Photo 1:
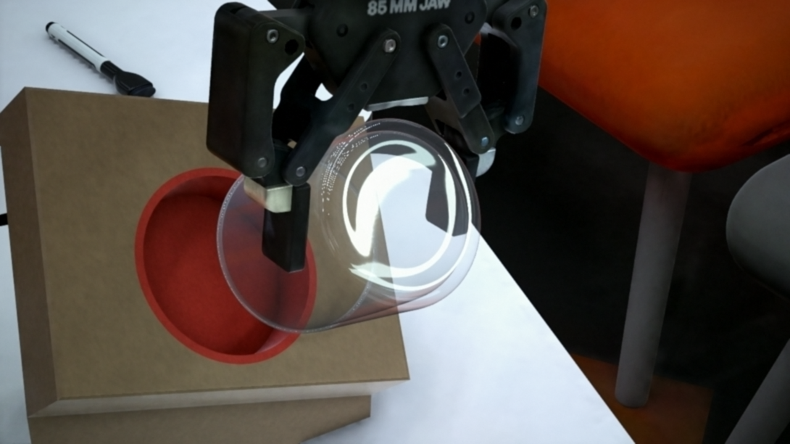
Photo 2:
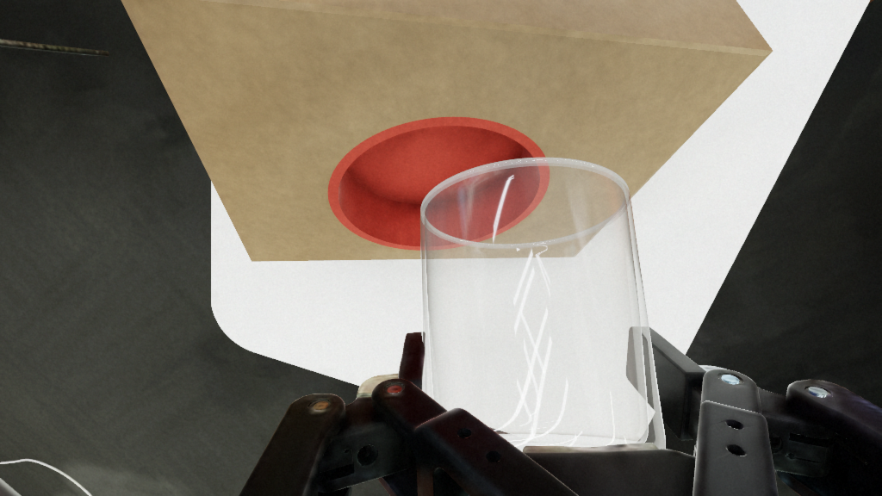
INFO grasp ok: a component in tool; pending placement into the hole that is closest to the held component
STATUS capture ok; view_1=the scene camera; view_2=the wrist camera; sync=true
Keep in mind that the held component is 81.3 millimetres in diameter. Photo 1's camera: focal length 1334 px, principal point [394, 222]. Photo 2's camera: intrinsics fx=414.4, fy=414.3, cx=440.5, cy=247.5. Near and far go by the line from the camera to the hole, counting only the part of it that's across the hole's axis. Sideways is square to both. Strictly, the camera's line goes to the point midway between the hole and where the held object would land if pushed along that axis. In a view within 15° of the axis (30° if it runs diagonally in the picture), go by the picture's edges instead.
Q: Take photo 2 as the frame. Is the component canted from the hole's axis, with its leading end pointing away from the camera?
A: no
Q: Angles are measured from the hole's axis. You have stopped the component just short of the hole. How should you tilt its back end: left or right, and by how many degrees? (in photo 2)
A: Right, 7°
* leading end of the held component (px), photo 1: [298, 243]
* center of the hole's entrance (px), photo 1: [229, 263]
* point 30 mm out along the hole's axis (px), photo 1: [263, 243]
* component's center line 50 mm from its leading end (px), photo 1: [355, 226]
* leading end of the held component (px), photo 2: [520, 210]
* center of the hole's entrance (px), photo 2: [440, 198]
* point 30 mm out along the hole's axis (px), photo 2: [448, 263]
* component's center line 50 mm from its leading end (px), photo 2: [530, 334]
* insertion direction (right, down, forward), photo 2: [-0.10, -0.88, 0.47]
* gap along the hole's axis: 9.9 mm
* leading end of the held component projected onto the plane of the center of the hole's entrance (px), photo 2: [515, 190]
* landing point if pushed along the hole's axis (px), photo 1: [287, 250]
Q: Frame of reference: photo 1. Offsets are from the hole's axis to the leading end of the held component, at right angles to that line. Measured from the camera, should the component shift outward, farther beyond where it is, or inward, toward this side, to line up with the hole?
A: Inward
